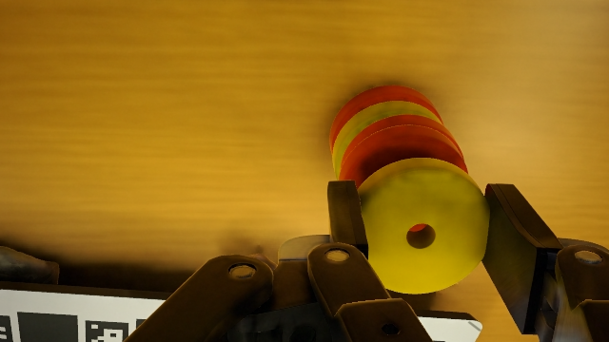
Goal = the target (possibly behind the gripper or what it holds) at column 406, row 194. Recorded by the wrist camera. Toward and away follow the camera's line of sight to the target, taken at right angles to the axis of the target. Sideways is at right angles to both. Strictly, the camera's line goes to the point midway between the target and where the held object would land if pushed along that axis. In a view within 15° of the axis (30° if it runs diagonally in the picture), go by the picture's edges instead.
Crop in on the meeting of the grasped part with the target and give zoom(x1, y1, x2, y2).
zoom(290, 110, 510, 330)
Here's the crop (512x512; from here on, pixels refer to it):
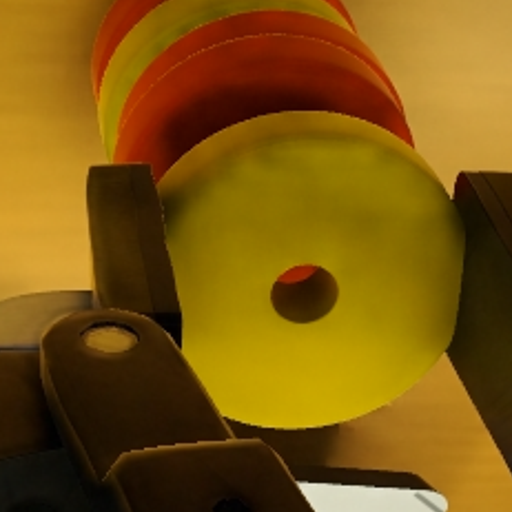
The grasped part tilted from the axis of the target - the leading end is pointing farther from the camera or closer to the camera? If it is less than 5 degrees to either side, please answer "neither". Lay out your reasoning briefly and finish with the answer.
Leading end at (290, 254)
10 mm back along its center line: (306, 298)
If it were straight, that would be at (312, 309)
The difference has a component of 11.8 px closer to the camera
At about 6.67 px/mm, that's 11.8 / 6.67 = 1.8 mm
Its tail end leans asin(1.8 / 10) = 10° that way, so its leading end points farther from the camera
So: Farther
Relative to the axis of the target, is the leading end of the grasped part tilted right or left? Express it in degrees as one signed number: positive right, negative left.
1
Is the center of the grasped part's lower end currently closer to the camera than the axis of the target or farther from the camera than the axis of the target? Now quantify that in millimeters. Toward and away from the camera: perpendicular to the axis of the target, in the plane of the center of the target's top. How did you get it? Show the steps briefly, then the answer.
Leading end at (290, 254), target at (270, 197)
Gap along the axis ≈ 13.0 mm
Pushed straight on, it lands at (266, 189)
Its miss has a component of 9.6 px closer to the camera
Scale that way ≈ 6.3 px/mm
Offset = 9.6 / 6.3 = 1.5 mm
So: Closer, 1.5 mm
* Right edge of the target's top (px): (415, 144)
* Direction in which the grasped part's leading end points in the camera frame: [-0.01, -0.42, 0.91]
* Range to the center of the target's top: 18.8 cm
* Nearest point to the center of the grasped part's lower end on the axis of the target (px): (295, 263)
